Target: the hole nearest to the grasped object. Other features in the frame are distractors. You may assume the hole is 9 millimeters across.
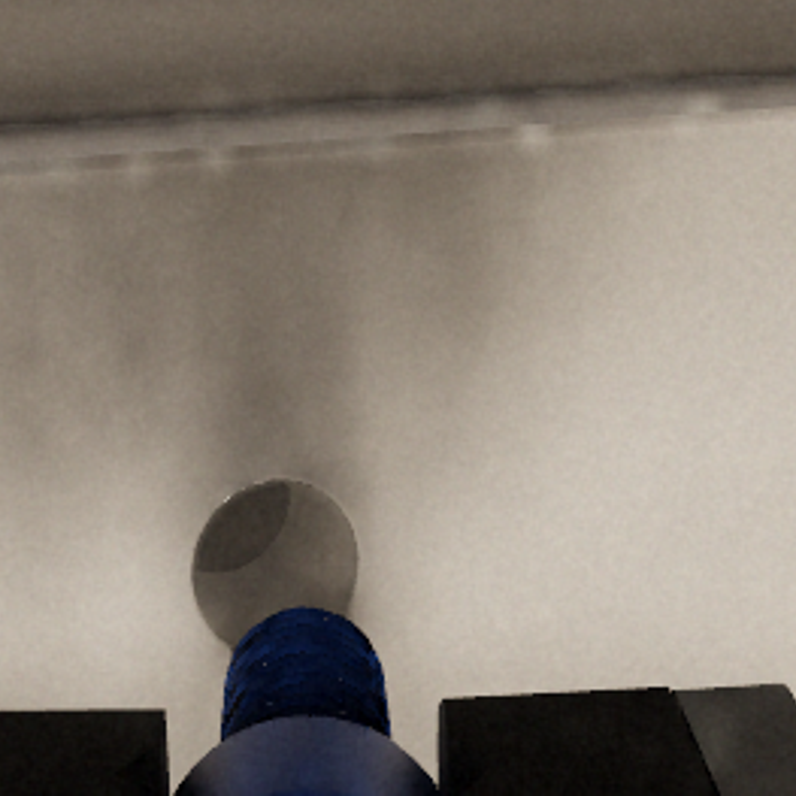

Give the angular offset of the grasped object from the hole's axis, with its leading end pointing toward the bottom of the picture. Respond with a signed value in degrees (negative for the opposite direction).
0

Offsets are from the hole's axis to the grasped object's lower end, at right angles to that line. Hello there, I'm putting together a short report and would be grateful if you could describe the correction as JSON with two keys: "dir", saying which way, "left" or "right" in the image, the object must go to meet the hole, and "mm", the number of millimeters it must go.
{"dir": "left", "mm": 0.6}

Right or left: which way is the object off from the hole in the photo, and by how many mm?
Right, 0.6 mm

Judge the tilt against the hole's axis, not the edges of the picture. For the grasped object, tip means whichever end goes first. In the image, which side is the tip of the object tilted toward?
Right

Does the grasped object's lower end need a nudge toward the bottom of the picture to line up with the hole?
No

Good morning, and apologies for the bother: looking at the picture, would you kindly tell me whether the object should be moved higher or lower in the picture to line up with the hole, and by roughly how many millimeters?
Higher, by 4.9 mm

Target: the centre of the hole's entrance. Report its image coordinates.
(276, 568)

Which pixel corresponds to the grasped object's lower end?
(304, 684)

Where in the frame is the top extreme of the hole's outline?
(276, 481)

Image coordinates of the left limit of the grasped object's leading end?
(224, 683)

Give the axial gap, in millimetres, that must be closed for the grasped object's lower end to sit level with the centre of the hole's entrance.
3.3 mm

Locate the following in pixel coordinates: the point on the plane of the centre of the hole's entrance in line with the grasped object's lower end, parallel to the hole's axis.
(288, 661)

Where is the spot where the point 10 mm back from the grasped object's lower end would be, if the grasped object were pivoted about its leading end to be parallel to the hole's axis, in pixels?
(361, 762)

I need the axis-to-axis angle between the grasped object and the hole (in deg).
15°
